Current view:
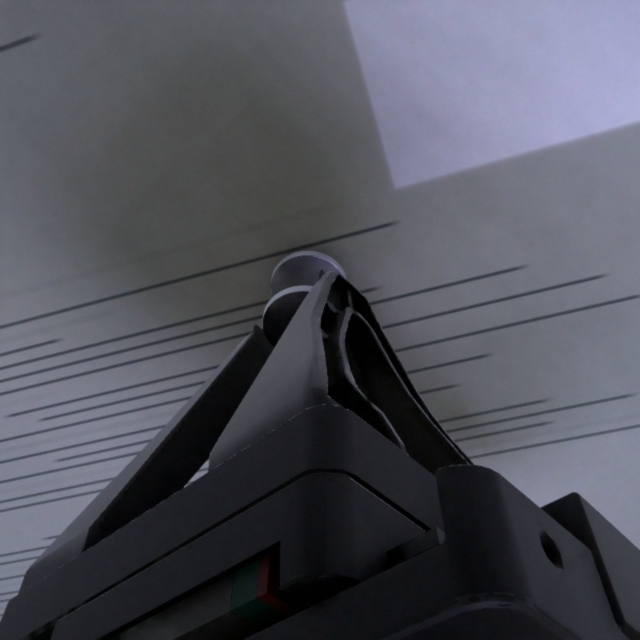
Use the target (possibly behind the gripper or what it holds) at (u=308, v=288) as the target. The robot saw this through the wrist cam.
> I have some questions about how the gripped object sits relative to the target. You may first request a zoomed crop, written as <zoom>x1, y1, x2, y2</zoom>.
<zoom>200, 150, 430, 380</zoom>
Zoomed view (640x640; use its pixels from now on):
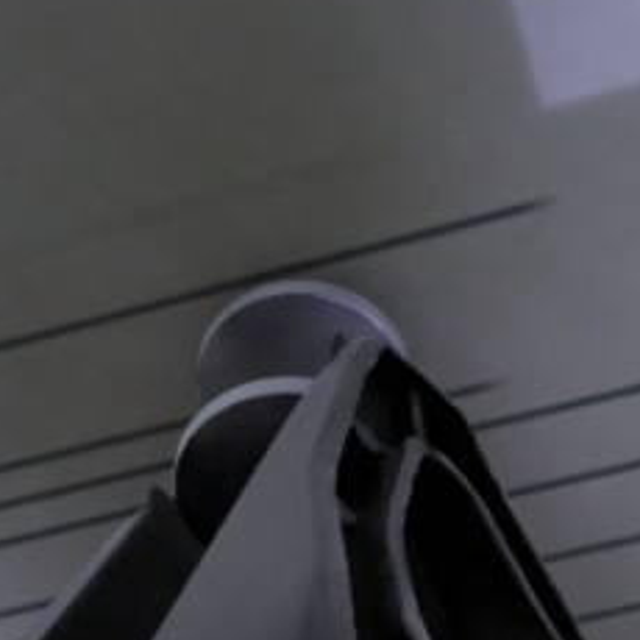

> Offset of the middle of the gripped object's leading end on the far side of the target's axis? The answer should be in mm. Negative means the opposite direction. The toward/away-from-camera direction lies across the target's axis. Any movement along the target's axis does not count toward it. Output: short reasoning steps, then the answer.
Leading end at (293, 468), target at (302, 384)
Gap along the axis ≈ 18.2 mm
Pushed straight on, it lands at (304, 355)
Its miss has a component of 28.9 px closer to the camera
Scale that way ≈ 9.14 px/mm
Offset = 28.9 / 9.14 = 3.2 mm
Final answer: -3.2
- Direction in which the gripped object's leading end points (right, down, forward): [0.03, -0.59, 0.81]
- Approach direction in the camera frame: [0.03, -0.58, 0.82]
